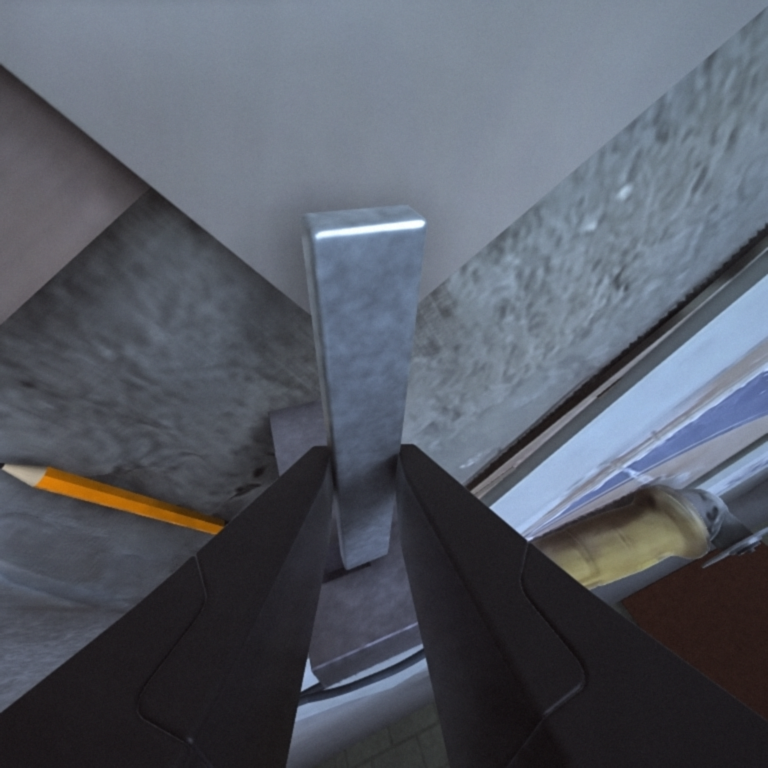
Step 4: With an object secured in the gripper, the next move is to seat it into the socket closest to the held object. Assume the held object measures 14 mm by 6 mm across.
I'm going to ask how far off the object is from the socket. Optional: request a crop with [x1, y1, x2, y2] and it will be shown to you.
[250, 450, 450, 650]
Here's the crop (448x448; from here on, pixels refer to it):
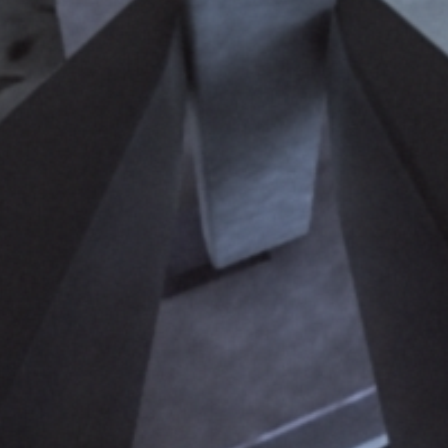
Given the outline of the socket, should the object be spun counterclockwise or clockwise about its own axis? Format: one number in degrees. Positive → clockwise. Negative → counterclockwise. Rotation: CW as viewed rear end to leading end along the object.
1
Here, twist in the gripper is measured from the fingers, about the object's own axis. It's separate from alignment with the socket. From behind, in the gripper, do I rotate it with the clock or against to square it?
with
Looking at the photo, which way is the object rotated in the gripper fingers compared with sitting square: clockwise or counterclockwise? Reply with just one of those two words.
counterclockwise
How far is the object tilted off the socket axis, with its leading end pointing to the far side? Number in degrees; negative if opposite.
1
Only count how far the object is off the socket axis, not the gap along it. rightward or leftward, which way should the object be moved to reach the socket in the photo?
leftward
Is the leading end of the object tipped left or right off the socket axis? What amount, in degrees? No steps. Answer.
left, 1°
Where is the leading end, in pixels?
(256, 231)
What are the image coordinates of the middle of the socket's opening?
(211, 239)
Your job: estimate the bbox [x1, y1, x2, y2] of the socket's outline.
[138, 182, 286, 303]
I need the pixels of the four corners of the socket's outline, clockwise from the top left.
(138, 226), (262, 182), (286, 253), (154, 303)
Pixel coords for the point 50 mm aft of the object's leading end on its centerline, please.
(255, 29)
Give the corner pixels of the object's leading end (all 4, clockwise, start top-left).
(201, 229), (295, 193), (310, 234), (214, 272)
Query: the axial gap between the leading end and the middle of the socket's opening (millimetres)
2.2 mm
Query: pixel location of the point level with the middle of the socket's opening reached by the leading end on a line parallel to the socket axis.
(256, 237)
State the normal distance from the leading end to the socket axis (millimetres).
6.3 mm
